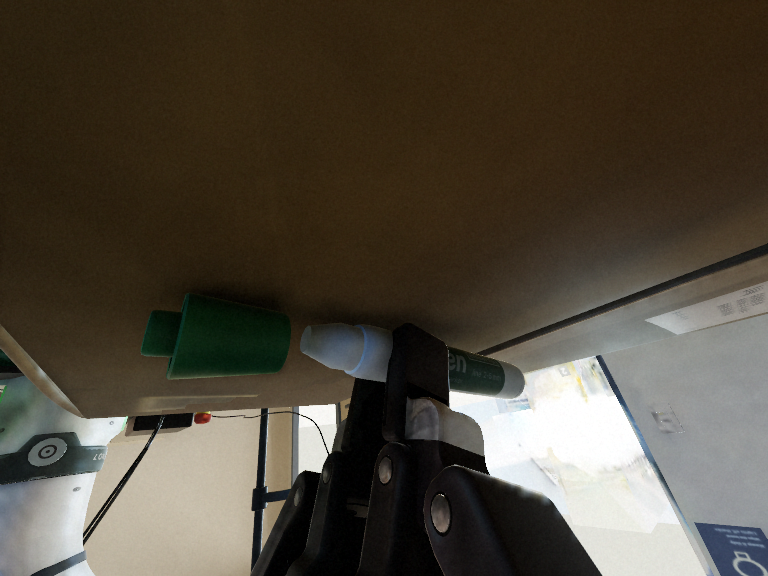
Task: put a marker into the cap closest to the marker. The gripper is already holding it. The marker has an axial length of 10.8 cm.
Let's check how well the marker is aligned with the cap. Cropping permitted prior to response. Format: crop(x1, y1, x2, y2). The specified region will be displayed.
crop(200, 230, 410, 440)
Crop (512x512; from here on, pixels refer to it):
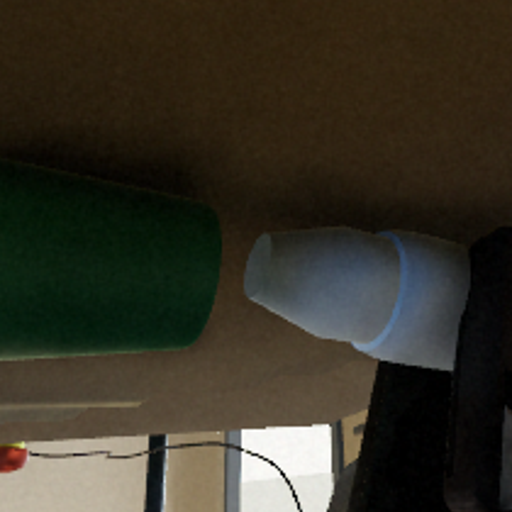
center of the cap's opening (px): [194, 274]
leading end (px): [257, 265]
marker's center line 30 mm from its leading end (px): [452, 305]
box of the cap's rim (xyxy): [171, 208, 219, 341]
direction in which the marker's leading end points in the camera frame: [-0.80, -0.30, -0.53]
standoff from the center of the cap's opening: 8 mm
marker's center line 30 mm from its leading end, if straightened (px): [448, 282]
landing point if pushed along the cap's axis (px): [189, 258]
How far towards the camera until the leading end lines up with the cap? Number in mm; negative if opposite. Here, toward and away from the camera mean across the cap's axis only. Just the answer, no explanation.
+2
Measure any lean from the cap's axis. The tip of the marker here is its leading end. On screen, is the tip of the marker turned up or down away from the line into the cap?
up
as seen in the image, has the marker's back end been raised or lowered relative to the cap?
it's been lowered.
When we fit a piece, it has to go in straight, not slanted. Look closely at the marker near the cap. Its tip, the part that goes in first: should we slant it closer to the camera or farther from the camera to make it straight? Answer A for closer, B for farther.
A
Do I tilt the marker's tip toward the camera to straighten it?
Yes.
